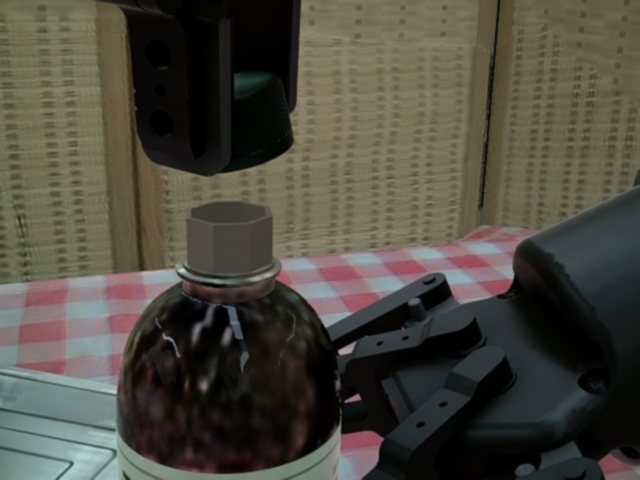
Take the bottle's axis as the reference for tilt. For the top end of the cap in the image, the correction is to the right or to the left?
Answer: right
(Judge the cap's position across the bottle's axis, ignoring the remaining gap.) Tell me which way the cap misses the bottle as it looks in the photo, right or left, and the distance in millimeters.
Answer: Right, 2.9 millimeters
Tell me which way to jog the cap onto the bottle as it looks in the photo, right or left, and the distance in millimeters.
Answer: Left, 2.9 millimeters
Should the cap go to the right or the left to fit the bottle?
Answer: It should go to the left.
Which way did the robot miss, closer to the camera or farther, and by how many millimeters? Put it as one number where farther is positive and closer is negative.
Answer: -2.0 mm
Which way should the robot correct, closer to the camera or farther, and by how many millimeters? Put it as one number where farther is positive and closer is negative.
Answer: +2.0 mm
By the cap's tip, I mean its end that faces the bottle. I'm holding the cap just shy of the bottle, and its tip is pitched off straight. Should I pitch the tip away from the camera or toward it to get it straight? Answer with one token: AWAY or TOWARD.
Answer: TOWARD
